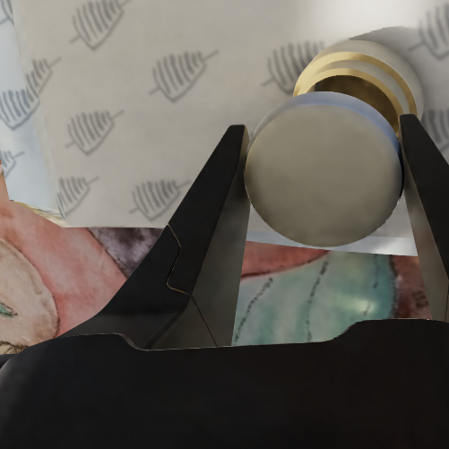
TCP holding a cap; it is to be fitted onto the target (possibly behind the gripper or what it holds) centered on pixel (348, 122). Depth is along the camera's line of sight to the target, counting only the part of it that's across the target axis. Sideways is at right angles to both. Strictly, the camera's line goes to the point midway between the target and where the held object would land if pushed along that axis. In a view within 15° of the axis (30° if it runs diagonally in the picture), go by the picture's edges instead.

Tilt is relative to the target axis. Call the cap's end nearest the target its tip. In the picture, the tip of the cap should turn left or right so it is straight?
right

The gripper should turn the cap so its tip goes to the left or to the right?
So the tip goes to the right.

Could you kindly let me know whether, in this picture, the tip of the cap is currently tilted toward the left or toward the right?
The tip is tilted toward the left.

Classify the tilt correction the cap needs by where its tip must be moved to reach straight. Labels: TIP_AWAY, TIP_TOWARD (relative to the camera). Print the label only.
TIP_TOWARD

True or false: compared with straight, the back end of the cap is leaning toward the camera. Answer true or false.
true
